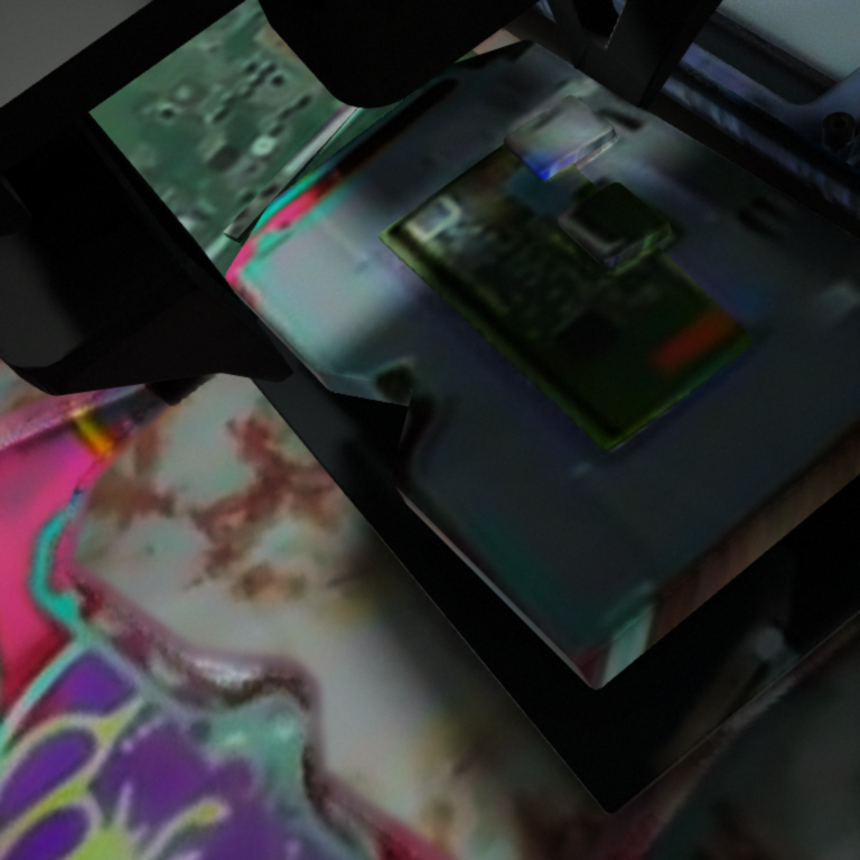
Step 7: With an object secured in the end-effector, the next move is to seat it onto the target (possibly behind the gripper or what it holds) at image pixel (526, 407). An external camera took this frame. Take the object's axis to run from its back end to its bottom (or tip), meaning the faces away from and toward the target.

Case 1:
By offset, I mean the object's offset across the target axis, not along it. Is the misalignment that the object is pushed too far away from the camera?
No
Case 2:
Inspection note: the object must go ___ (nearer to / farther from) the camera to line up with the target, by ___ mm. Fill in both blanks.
Farther from, 2 mm
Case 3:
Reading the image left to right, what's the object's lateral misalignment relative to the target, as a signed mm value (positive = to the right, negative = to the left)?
+6 mm
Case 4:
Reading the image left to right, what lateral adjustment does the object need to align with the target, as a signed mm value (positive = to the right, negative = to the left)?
-6 mm
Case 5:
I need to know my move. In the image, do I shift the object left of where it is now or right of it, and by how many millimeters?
Left of it, 6 mm
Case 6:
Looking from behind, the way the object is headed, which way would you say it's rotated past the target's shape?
Clockwise.
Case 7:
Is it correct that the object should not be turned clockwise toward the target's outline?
Yes
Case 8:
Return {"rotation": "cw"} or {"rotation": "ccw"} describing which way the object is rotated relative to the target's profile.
{"rotation": "cw"}
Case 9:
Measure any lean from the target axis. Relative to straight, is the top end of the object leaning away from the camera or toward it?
It leans 10.8 degrees away from the camera.
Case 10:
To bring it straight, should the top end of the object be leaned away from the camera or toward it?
Lean it 10.8 degrees toward the camera.
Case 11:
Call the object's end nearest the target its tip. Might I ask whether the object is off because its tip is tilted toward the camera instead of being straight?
Yes
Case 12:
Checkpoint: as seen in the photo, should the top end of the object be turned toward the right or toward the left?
right
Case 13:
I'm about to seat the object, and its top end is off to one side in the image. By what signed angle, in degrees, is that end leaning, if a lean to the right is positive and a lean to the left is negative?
-10.6°
